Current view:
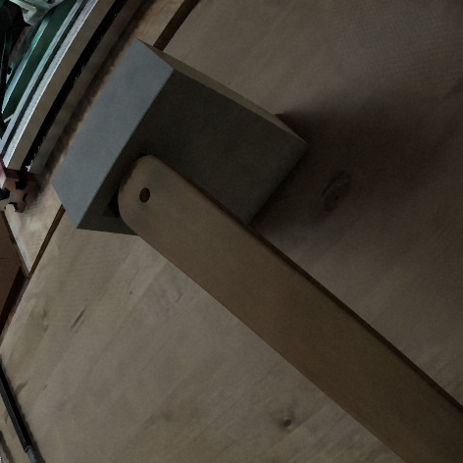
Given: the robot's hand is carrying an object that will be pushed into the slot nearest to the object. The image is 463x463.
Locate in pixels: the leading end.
(128, 177)

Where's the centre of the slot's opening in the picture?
(128, 186)

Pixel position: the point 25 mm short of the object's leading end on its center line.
(165, 208)

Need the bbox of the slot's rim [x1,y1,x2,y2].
[100, 152, 156, 218]

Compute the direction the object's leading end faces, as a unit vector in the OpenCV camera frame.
[-0.68, -0.58, 0.45]

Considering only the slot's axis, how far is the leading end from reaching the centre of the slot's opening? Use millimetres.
0.8 mm

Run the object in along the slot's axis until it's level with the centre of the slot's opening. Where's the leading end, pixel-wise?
(127, 176)

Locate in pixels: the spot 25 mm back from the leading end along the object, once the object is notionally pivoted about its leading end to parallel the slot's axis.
(157, 217)

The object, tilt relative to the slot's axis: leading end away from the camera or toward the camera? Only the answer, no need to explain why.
away

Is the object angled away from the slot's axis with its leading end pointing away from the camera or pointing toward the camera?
away

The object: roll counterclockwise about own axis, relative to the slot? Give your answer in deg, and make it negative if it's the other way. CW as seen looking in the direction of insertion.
1

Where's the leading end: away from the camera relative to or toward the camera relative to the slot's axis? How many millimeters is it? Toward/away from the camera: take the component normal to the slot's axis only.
toward, 5.0 mm

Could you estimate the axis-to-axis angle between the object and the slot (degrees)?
10°
